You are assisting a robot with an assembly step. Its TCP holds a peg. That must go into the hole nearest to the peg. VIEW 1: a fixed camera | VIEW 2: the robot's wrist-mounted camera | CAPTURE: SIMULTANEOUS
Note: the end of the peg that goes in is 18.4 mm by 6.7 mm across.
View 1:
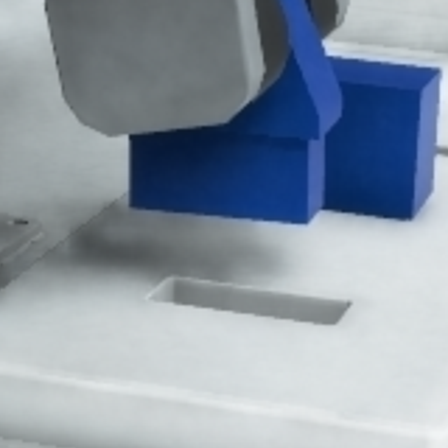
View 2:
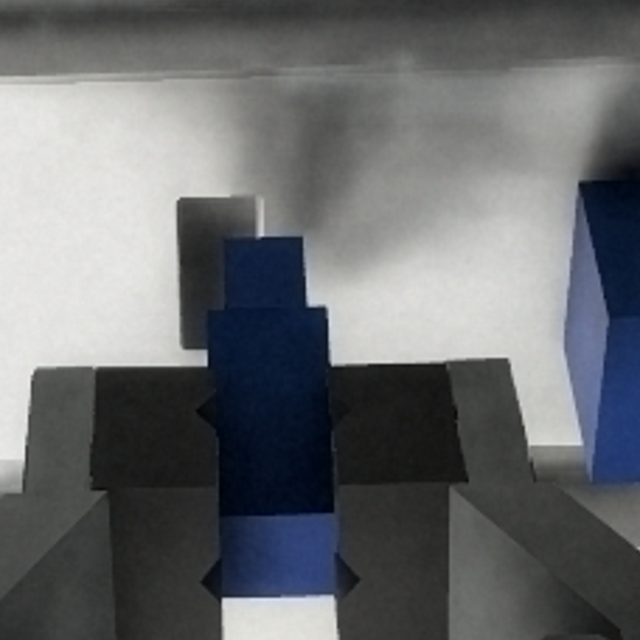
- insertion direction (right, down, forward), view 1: [-0.07, 0.95, 0.29]
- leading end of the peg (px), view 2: (265, 315)

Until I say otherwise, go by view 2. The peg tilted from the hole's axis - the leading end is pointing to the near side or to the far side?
far side

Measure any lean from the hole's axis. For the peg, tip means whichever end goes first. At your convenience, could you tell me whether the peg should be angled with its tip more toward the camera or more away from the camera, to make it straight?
Toward

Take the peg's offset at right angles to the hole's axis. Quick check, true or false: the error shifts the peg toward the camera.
True

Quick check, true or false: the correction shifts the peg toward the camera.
False
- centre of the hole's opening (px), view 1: (249, 299)
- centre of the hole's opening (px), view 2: (221, 275)
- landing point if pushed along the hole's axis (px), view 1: (224, 283)
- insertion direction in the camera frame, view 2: [0.01, -0.59, 0.81]
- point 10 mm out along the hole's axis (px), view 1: (254, 204)

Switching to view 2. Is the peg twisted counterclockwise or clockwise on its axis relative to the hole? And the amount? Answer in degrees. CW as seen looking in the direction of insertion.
1 deg counterclockwise
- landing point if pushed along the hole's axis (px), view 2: (260, 244)
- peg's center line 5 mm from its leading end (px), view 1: (227, 159)
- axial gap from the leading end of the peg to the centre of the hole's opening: 8.3 mm
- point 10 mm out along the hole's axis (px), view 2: (225, 362)
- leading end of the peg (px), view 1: (227, 206)
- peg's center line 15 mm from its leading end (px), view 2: (272, 453)

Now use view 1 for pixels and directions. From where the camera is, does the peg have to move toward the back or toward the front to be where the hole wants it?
front

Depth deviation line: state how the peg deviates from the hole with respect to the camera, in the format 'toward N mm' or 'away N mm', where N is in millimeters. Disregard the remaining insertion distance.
away 4.5 mm
